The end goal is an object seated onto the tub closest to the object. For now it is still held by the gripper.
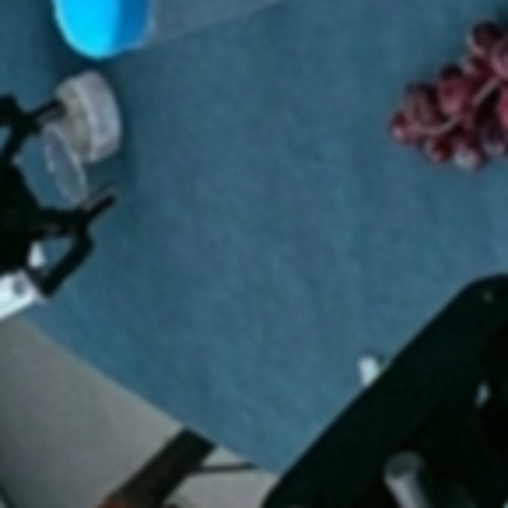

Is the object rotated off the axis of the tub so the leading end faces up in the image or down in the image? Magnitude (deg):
up, 6°
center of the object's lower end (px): (75, 158)
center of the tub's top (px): (70, 125)
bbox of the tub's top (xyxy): [53, 87, 88, 162]
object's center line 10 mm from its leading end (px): (65, 164)

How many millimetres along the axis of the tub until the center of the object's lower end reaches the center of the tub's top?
Unclear from this far: roughly 0 to 61 mm. A closer look would help.
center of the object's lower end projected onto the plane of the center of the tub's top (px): (81, 155)
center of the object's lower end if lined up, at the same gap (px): (64, 127)
